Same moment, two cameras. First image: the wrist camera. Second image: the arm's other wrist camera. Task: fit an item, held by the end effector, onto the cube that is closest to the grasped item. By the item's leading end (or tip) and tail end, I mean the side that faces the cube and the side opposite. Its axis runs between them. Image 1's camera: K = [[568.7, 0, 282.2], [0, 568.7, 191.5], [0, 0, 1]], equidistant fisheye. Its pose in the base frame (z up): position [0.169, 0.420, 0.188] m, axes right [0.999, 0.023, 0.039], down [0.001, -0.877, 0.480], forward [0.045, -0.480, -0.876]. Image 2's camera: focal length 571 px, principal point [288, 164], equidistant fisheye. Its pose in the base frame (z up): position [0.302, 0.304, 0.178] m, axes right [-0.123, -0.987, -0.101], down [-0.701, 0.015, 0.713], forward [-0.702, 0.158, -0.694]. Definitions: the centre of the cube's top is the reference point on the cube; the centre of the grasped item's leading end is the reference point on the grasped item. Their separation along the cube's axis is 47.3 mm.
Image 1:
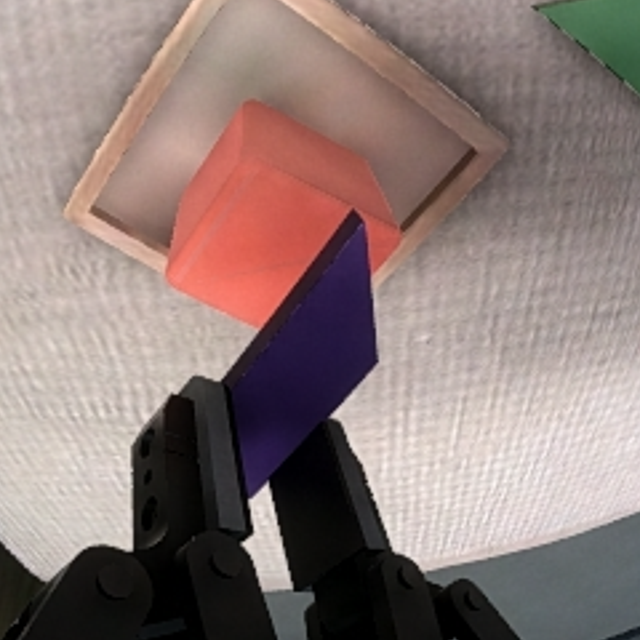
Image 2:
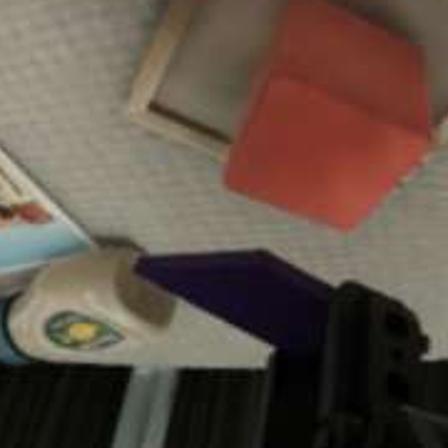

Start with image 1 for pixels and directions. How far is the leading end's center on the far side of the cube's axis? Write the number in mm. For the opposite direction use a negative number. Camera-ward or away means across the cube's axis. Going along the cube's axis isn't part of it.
-6
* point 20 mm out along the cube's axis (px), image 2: [314, 218]
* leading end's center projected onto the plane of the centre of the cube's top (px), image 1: [282, 248]
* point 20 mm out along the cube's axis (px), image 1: [284, 310]
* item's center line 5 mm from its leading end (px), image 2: [280, 314]
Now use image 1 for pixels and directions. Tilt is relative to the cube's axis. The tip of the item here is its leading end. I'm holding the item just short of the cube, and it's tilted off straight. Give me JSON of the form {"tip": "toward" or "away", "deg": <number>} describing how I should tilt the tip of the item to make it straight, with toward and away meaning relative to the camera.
{"tip": "toward", "deg": 3}
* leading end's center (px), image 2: [284, 299]
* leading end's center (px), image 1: [290, 370]
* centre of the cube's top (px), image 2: [319, 168]
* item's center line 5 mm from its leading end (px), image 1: [296, 386]
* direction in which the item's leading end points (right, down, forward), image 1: [-0.23, -0.41, 0.88]
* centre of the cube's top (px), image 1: [281, 264]
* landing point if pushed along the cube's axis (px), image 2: [300, 168]
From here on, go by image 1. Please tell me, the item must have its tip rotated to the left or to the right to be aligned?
To the right.
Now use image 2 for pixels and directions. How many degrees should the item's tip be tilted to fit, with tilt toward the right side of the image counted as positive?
-6°
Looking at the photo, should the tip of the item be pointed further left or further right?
It should be pointed further left.
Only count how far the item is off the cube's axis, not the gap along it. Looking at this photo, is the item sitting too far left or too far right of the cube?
It's sitting too far left.
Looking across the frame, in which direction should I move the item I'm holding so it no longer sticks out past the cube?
To the right.
